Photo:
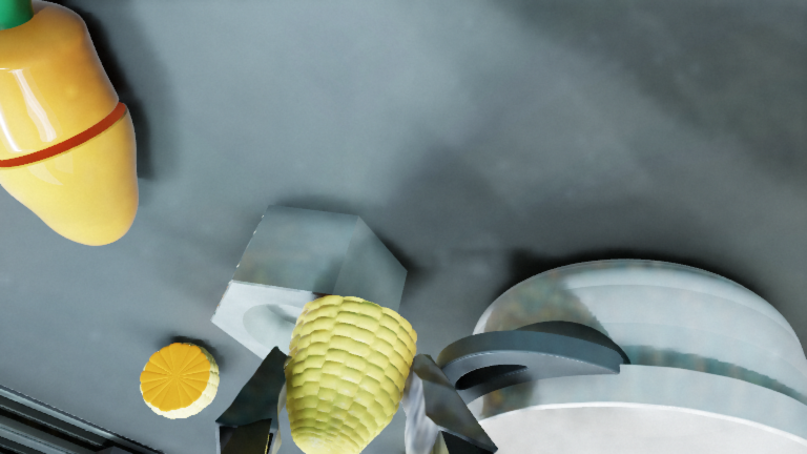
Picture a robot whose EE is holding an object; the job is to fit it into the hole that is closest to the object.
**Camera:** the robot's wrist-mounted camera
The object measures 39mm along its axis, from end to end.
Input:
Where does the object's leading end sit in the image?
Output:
x=358, y=328
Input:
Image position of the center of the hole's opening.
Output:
x=297, y=335
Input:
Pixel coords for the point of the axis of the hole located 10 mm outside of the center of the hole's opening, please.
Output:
x=287, y=361
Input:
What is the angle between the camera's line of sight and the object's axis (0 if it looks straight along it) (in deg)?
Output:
62
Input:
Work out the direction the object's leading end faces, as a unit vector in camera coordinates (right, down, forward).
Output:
[0.19, -0.75, 0.64]
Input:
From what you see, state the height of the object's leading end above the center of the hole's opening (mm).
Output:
3.9
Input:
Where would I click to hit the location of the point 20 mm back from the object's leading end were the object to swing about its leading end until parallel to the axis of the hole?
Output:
x=341, y=389
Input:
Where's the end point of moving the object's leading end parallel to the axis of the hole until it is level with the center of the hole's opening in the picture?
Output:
x=362, y=317
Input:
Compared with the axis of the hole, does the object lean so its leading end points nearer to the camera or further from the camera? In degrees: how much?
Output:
0 deg
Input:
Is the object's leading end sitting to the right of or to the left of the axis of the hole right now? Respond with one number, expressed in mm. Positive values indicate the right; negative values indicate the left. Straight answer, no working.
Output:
18.4
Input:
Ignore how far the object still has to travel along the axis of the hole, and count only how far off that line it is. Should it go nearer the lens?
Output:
No
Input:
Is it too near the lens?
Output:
Yes
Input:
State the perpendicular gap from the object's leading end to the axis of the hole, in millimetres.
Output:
31.0
